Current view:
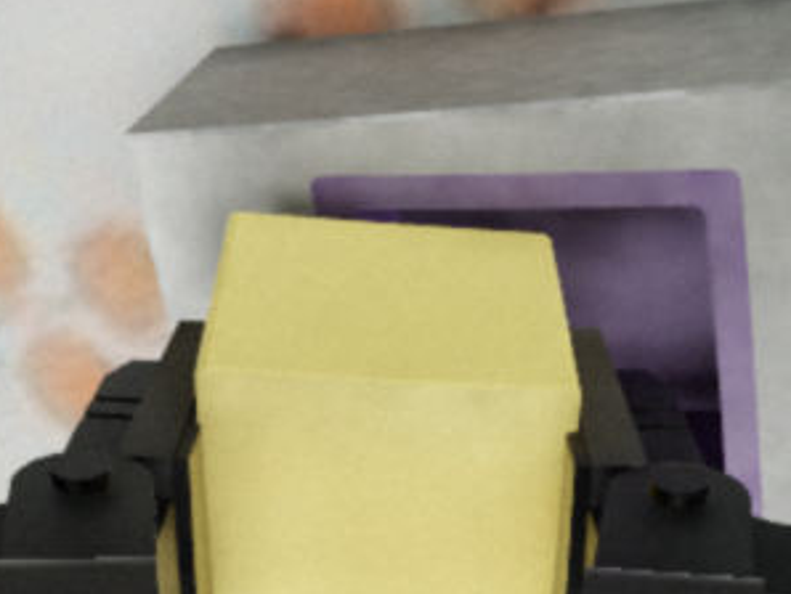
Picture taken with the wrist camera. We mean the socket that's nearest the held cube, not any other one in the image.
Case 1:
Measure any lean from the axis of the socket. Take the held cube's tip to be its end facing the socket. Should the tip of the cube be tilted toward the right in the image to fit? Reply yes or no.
yes
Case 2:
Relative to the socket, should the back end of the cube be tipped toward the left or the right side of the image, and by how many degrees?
Toward the left side, 10 degrees
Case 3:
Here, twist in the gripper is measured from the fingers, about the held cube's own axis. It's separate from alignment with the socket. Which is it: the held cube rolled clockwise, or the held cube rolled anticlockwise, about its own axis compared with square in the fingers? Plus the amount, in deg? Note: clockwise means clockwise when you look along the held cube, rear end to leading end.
0 deg
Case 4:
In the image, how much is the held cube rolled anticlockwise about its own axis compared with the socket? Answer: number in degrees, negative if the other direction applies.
-10
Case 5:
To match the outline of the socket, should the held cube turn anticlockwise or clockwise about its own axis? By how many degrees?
Anticlockwise, 10 deg
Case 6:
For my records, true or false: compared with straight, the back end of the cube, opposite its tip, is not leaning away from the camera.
True
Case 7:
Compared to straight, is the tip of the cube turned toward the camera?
No
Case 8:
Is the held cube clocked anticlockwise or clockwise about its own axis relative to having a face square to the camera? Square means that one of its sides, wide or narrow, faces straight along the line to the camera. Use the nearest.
Anticlockwise
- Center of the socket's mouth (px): (546, 362)
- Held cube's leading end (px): (389, 360)
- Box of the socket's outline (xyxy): [351, 187, 727, 508]
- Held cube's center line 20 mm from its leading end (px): (385, 456)
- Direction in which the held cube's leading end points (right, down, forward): [-0.01, -0.29, 0.96]
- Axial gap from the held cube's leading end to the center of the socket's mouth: 4.2 mm
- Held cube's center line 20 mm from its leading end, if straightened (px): (349, 455)
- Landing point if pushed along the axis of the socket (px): (397, 342)
